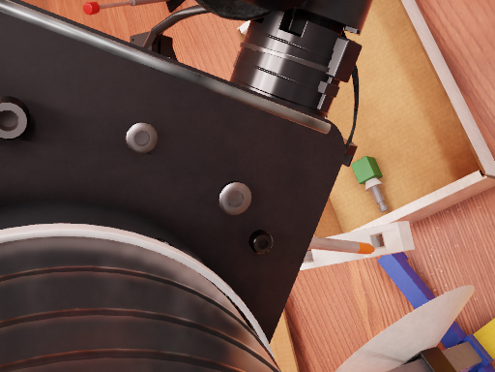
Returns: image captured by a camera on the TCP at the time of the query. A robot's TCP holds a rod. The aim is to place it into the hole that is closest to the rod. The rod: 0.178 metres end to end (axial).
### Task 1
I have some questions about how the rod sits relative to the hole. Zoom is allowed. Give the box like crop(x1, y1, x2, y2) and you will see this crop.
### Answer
crop(310, 200, 410, 300)
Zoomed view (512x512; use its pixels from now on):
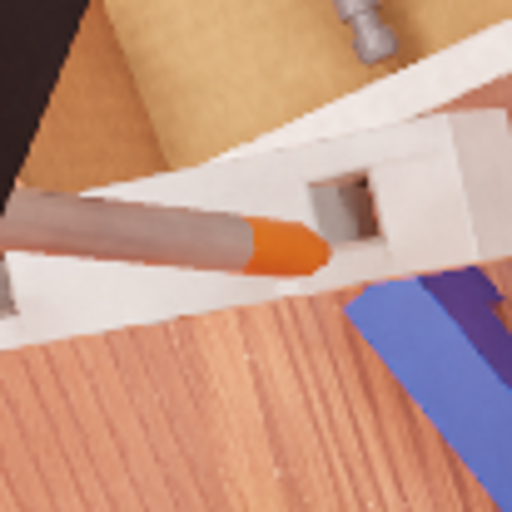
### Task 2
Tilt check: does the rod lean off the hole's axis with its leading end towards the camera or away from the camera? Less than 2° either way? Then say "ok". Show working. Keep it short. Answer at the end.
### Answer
If it were straight, the rod would be seen about 25° from end-on
It's seen about 34° from end-on
Its tail end leans 34 - 25 = 9° away from the camera, so its leading end points towards the camera
=> Towards
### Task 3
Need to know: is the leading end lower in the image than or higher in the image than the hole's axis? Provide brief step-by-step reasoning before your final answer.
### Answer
Leading end at (321, 253), hole at (342, 212)
Gap along the axis ≈ 4.3 mm
Pushed straight in, it lands at (341, 252)
Its miss has a component of 39.6 px down in the image
Scale that way ≈ 10.81 px/mm
Offset = 39.6 / 10.81 = 3.7 mm
=> Lower
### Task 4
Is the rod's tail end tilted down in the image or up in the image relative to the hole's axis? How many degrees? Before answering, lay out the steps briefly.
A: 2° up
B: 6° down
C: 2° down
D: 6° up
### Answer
Leading end at (321, 253)
30 mm back along its center line: (118, 231)
If it were straight, that would be at (163, 264)
The difference has a component of 35.7 px up in the image
At about 11.91 px/mm, that's 35.7 / 11.91 = 3.0 mm
Its tail end leans asin(3.0 / 30) = 6° that way, so its leading end points down in the image
=> D
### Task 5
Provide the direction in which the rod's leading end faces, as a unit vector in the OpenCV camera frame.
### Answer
[0.71, 0.14, 0.69]
